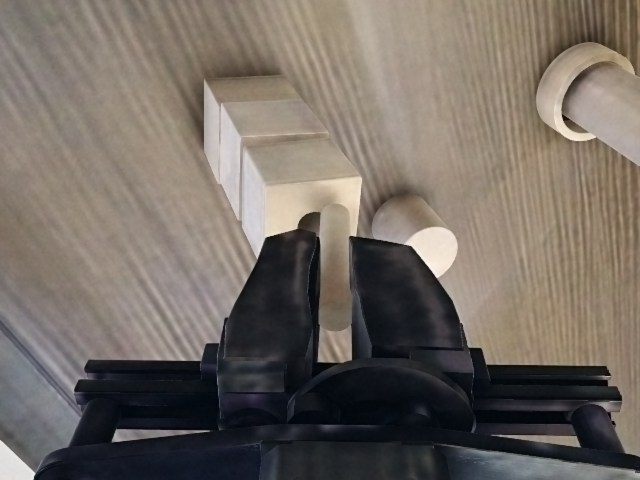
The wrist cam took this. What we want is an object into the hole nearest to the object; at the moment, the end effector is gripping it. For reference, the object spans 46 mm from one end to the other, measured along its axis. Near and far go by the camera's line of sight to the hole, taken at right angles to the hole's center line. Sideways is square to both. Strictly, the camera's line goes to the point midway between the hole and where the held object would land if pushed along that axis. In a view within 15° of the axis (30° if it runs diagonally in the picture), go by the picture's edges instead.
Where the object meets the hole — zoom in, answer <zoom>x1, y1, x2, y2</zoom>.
<zoom>240, 130, 390, 280</zoom>
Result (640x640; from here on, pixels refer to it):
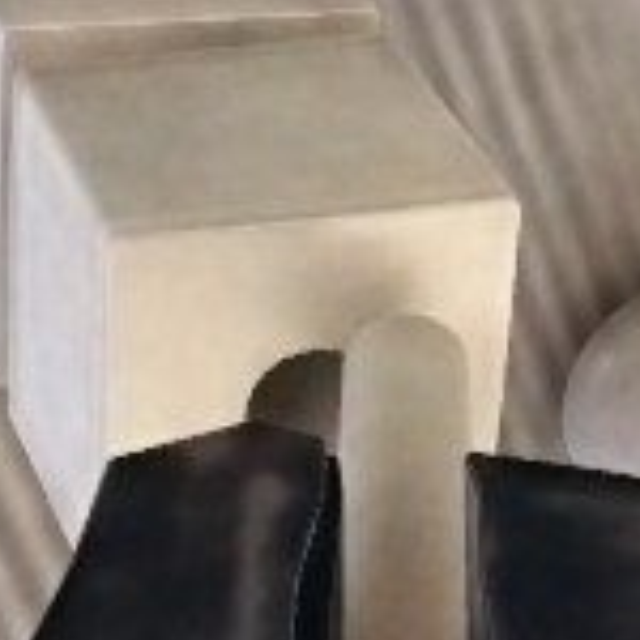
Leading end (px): (407, 366)
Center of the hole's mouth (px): (311, 408)
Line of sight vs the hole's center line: 37 deg
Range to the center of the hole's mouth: 20.9 cm
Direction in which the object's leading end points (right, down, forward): [0.02, -0.53, 0.85]
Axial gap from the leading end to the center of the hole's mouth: 6 mm
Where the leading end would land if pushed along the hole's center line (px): (379, 325)
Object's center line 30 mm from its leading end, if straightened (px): (577, 623)
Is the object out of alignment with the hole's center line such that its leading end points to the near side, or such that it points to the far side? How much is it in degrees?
Far side, 11 deg
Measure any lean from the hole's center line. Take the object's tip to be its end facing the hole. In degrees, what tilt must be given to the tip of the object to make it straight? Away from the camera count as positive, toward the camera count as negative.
-11°
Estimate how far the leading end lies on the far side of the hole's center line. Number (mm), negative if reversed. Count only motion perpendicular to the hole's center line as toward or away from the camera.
-3
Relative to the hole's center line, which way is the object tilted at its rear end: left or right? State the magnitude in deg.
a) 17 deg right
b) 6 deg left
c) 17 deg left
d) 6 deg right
c
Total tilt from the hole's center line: 20 deg
